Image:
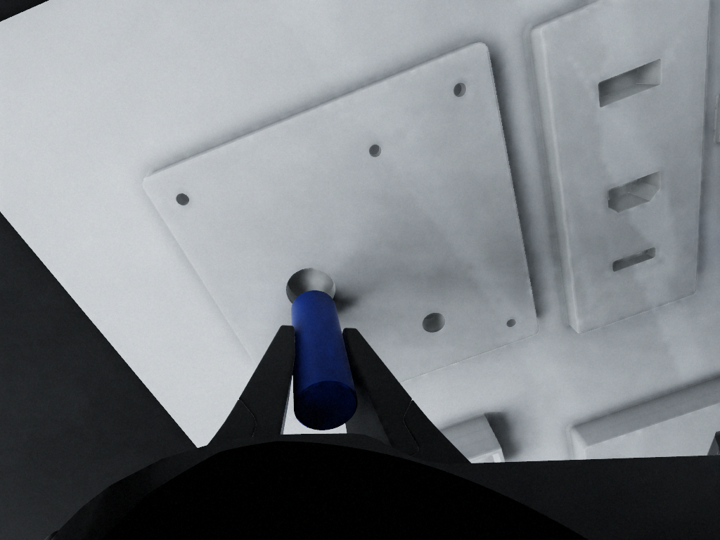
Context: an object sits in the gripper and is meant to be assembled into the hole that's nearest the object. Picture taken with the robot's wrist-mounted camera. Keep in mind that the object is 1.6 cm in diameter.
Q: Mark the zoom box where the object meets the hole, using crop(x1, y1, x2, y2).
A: crop(170, 240, 430, 500)
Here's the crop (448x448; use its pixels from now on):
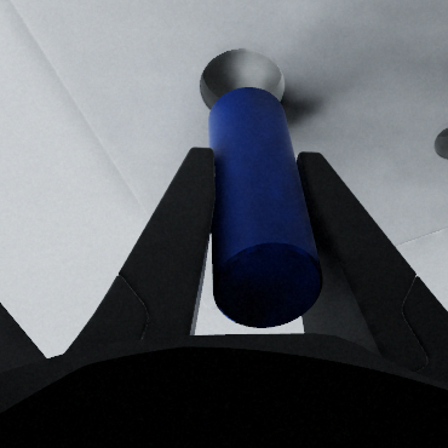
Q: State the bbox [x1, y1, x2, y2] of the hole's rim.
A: [200, 49, 284, 122]
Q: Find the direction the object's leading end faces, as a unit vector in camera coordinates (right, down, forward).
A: [-0.17, -0.41, 0.90]
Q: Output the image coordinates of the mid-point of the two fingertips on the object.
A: (245, 169)
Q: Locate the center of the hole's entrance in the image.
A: (242, 86)
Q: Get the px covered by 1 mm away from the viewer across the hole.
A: 4.2
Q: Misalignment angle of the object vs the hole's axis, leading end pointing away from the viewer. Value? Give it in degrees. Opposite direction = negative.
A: 2
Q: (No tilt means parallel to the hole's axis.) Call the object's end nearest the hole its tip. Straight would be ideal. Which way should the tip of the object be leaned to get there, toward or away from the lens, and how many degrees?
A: Toward the lens, 2°
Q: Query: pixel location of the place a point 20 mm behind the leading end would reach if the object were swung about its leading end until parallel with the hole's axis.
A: (247, 178)
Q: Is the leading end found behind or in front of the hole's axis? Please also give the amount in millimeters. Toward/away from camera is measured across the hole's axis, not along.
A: 6.7 mm behind
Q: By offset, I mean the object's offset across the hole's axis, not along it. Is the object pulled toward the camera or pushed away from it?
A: pushed
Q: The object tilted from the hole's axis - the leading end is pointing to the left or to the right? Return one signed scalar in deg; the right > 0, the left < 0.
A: -3
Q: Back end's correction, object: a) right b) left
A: b
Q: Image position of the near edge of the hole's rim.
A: (242, 49)
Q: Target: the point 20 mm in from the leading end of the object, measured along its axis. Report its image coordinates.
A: (254, 174)
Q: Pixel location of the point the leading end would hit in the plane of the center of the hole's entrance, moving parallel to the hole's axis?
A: (246, 114)
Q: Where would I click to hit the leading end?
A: (247, 120)
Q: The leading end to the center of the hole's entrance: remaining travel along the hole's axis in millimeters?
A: 2.3 mm
